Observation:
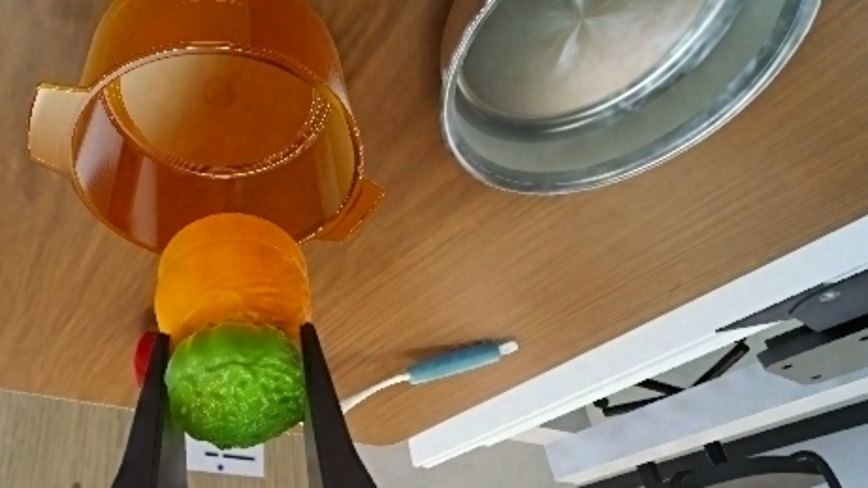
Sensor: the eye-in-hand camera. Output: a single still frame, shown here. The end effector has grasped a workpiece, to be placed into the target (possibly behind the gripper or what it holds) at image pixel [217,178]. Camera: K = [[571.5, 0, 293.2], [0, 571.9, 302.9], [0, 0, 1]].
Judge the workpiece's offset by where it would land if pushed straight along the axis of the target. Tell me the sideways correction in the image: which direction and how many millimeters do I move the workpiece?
Left, 4.4 mm
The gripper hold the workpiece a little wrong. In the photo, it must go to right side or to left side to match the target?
Left side
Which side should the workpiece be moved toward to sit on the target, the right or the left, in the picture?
left
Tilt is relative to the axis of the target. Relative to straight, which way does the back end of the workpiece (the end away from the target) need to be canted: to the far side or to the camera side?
Far side
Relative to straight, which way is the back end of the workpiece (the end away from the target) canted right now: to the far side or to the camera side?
Camera side
